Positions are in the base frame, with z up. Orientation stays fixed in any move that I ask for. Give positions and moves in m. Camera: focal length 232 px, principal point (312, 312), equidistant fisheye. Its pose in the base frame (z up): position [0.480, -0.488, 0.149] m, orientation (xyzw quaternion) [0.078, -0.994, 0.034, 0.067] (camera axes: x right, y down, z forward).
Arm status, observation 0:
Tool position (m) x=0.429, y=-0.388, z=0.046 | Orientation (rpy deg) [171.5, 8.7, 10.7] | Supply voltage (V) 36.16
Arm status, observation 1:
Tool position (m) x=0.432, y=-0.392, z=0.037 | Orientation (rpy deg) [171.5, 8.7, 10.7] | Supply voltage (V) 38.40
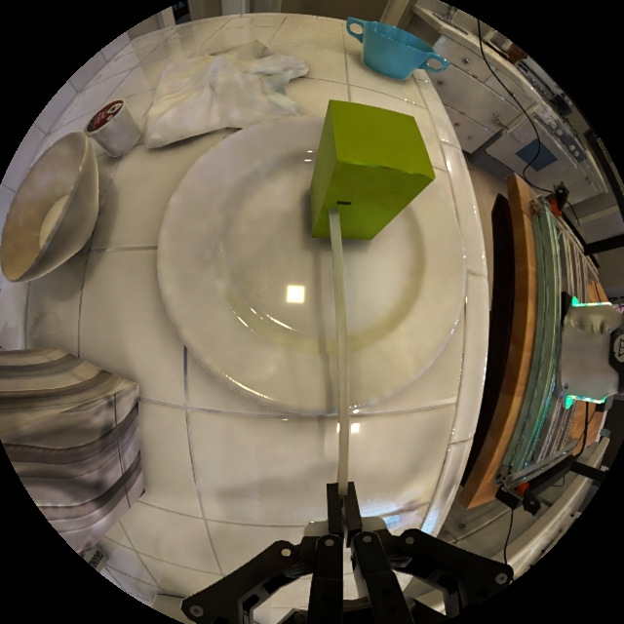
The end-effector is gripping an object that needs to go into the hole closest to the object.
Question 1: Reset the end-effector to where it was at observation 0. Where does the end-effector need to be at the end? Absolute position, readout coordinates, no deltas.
x=0.429, y=-0.388, z=0.046
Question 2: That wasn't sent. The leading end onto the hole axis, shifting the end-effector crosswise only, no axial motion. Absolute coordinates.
x=0.428, y=-0.393, z=0.042
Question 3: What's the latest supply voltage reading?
38.40 V
